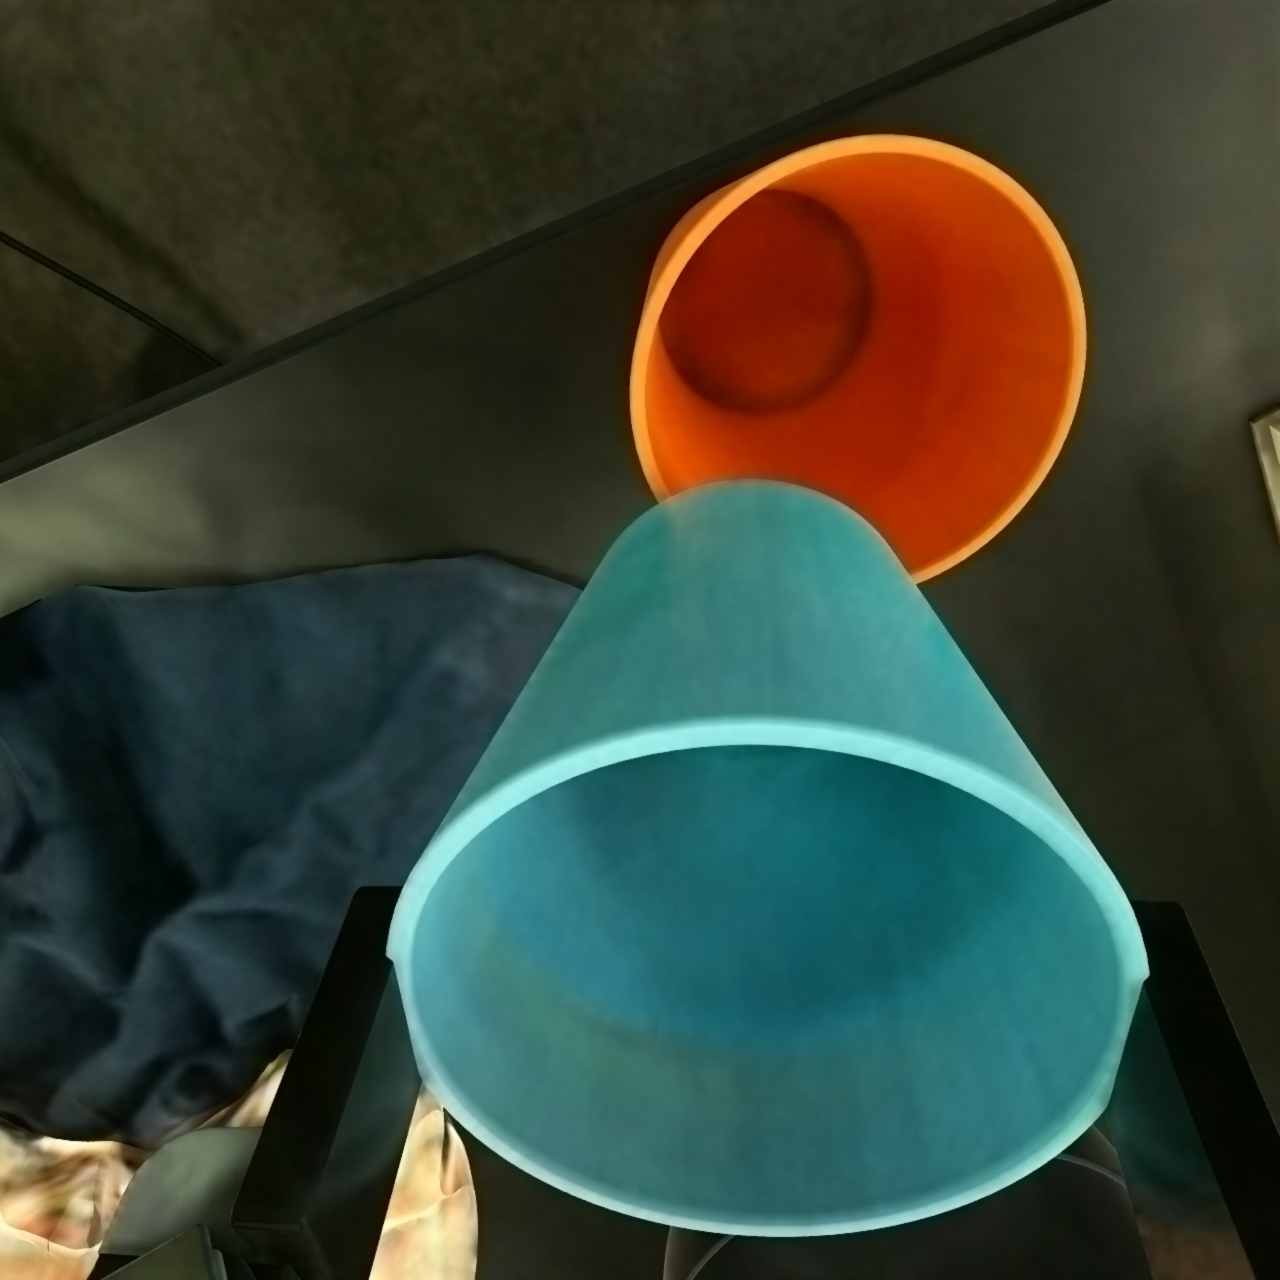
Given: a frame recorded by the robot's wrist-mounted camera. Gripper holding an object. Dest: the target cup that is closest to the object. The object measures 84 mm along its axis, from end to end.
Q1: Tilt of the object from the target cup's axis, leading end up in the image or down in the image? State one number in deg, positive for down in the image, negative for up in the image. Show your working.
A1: Leading end at [747, 624]
50 mm back along its center line: [749, 815]
If it were straight, that would be at [818, 798]
The difference has a component of 16.9 px down in the image
At about 6.13 px/mm, that's 16.9 / 6.13 = 2.8 mm
Its rear end leans asin(2.8 / 50) = 3° that way, so its leading end points up in the image
Answer: -3
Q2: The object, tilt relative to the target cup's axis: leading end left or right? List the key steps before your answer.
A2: Leading end at [747, 624]
50 mm back along its center line: [749, 815]
If it were straight, that would be at [818, 798]
The difference has a component of 66.4 px left
At about 7.46 px/mm, that's 66.4 / 7.46 = 8.9 mm
Its rear end leans asin(8.9 / 50) = 10° that way, so its leading end points right
Answer: right
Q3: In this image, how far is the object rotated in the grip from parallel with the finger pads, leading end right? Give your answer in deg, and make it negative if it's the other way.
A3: 0
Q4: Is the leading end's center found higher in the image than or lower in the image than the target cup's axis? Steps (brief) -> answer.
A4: Leading end at [747, 624], target cup at [861, 392]
Gap along the axis ≈ 13.1 mm
Pushed straight in, it lands at [734, 592]
Its miss has a component of 196.9 px down in the image
Scale that way ≈ 5.36 px/mm
Offset = 196.9 / 5.36 = 36.7 mm
Answer: lower
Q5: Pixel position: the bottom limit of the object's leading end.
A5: [740, 752]
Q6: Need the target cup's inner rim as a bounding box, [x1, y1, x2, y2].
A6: [645, 152, 1074, 589]
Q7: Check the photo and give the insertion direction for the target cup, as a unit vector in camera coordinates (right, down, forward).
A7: [-0.10, -0.47, 0.88]
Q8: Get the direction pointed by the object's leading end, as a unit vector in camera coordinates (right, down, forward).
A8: [0.08, -0.52, 0.85]
